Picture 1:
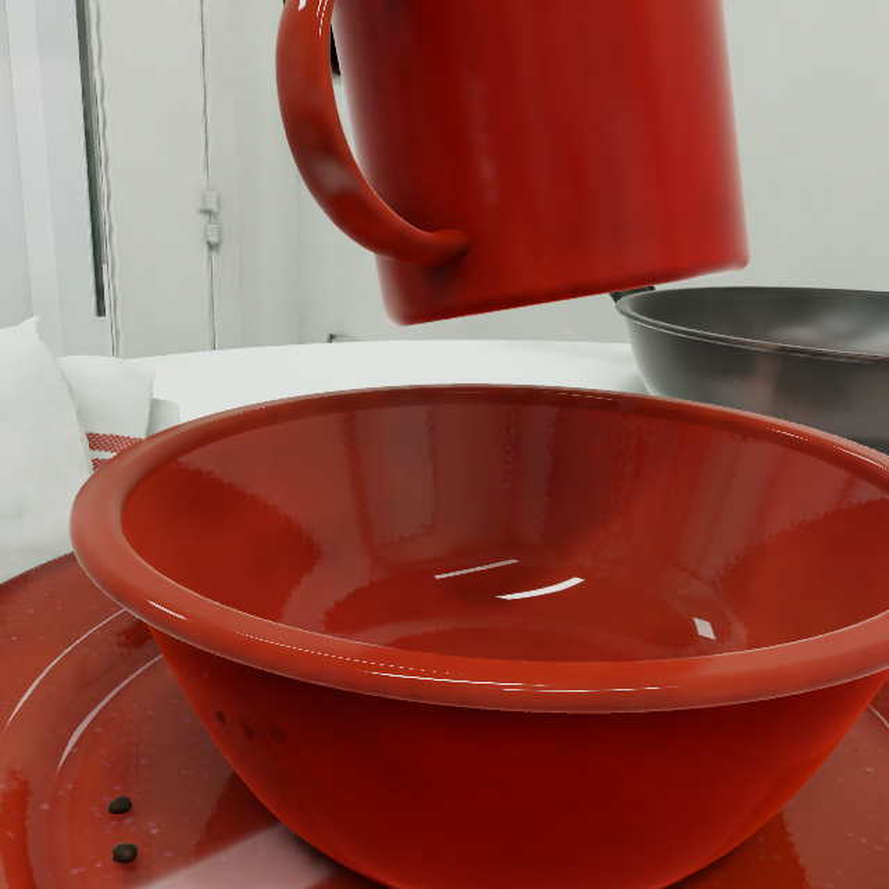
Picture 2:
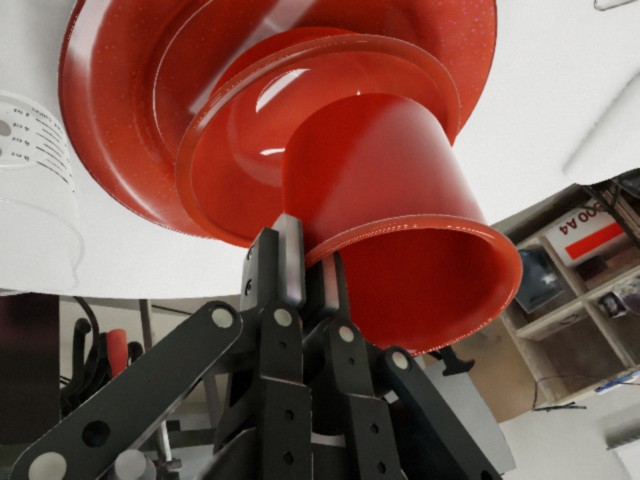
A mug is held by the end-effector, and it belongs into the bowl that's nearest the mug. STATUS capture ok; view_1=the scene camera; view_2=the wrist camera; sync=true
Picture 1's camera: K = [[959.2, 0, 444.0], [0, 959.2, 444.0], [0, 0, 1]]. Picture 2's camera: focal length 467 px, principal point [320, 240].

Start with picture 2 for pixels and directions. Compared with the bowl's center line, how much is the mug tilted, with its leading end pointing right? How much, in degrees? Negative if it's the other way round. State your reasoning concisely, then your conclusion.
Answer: Leading end at [363, 163]
50 mm back along its center line: [382, 241]
If it were straight, that would be at [402, 247]
The difference has a component of 17.0 px left
At about 2.39 px/mm, that's 17.0 / 2.39 = 7.1 mm
Its back end leans asin(7.1 / 50) = 8° that way, so its leading end points right
Answer: +8

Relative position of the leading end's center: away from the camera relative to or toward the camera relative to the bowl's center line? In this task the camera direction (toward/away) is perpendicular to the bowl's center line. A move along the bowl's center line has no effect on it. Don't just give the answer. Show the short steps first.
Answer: Picture 2: leading end at [363, 163], bowl at [323, 169]
Picture 1: leading end at [564, 300], bowl at [516, 474]
Let g be the gap along the axis, d the offset away from picture 2's camera, and s the offset to the right in picture 2
s ≈ 20.1 mm
In picture 2 it looks 5.0 mm out along the axis: 0.78 g + 0.63 d - 0.03 s = 5.0
In picture 1 it looks 39.3 mm out along the axis: 0.95 g - 0.28 d + 0.11 s = 39.3
Solving: g = 30.5 mm, d = -28.9 mm
Answer: toward

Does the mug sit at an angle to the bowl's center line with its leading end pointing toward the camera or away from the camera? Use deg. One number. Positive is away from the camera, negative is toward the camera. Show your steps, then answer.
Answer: If it were straight, the mug would be seen about 52° from end-on
It's seen about 41° from end-on
Its back end leans 52 - 41 = 11° toward the camera, so its leading end points away from the camera
Answer: +11
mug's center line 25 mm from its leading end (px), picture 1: [548, 185]
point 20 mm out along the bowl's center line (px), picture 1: [521, 375]
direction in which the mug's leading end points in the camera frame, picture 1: [0.16, 0.98, 0.13]
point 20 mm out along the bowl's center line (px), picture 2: [334, 195]
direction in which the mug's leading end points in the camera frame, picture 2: [-0.10, -0.75, 0.65]
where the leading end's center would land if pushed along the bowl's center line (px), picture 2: [343, 121]
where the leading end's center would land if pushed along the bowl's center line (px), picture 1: [556, 432]

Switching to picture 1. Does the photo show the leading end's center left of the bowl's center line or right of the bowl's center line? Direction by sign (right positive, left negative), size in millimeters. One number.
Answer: +8.0
